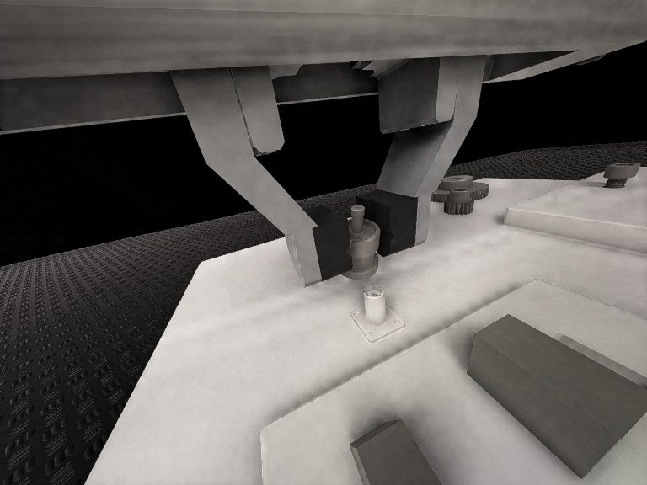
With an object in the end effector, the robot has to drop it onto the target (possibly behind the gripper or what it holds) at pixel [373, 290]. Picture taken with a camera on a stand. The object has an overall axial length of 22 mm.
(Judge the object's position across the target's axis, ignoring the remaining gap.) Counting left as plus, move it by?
-5.4 mm

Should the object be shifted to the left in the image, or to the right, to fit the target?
It should be shifted to the right.

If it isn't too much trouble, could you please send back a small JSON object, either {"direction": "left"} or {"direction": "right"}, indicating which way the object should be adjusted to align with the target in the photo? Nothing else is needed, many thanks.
{"direction": "right"}

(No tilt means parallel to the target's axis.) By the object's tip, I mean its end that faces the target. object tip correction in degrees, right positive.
7

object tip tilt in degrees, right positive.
-7

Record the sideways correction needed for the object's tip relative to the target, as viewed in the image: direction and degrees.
Right, 7°

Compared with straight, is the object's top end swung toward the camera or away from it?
The top end is swung toward the camera.

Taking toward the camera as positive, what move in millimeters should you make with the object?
-6.1 mm

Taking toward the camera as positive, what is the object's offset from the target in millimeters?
6.1 mm

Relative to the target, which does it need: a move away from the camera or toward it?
away
